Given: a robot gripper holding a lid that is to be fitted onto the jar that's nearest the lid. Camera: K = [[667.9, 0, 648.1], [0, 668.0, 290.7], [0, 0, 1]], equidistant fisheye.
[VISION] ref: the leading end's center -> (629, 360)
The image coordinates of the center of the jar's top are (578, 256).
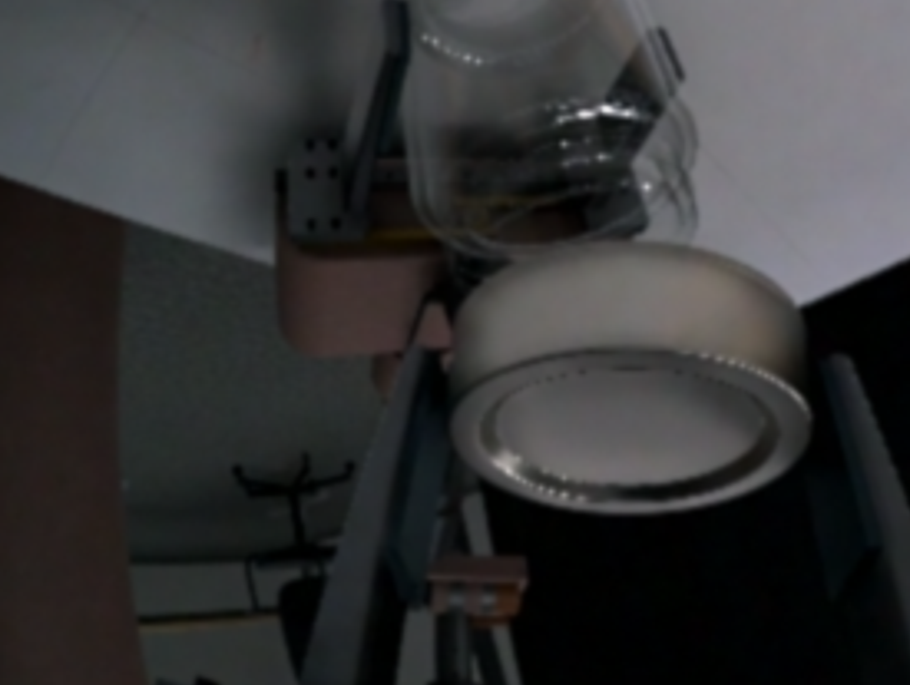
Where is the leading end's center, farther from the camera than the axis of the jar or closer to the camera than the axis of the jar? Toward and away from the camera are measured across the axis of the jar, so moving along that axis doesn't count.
Closer
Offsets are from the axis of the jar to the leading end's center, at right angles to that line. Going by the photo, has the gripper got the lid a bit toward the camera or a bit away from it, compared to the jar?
A bit toward the camera, 11 mm.
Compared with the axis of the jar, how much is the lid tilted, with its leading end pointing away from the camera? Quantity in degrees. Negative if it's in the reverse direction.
18
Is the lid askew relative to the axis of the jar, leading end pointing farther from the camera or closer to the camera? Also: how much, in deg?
Farther, 18 degrees
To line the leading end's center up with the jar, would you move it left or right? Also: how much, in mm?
Left, 5 mm
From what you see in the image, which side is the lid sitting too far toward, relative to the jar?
The right
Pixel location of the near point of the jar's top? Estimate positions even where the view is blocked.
(559, 191)
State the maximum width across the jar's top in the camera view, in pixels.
252 px
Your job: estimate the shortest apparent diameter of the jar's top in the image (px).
114 px
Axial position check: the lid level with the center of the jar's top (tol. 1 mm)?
No
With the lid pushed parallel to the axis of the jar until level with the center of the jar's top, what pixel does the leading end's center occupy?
(592, 229)
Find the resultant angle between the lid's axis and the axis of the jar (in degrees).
22 degrees
